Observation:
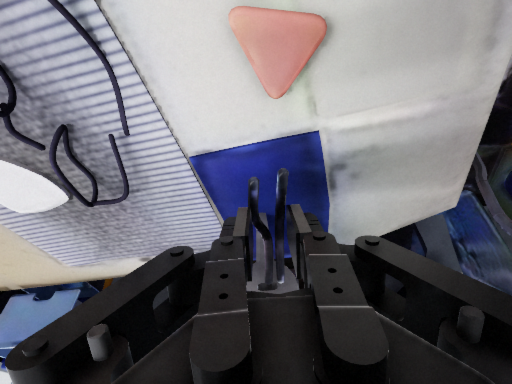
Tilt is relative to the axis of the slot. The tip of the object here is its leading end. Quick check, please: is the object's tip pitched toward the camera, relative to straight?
Yes
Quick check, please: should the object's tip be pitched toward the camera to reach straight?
No
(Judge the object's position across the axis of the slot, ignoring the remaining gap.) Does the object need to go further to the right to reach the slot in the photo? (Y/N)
N
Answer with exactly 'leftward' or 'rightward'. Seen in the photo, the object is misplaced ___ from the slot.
rightward
